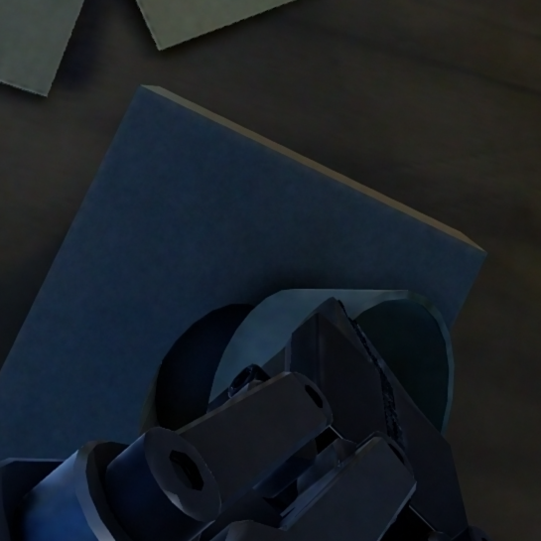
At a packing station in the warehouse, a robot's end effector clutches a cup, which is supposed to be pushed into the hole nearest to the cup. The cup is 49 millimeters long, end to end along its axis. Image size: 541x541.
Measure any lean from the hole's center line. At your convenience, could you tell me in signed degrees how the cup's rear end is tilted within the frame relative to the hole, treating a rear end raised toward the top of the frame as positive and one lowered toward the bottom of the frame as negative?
+4°
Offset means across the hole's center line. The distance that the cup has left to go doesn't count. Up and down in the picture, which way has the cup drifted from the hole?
Up
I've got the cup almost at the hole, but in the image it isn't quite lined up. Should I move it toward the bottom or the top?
bottom
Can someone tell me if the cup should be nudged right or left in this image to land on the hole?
It should be nudged left.
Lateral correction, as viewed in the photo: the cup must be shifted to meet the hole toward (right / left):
Left
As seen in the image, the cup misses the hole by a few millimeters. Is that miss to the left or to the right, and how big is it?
To the right, 11.5 mm
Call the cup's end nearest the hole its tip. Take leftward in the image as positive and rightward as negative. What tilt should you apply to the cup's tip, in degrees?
-20°
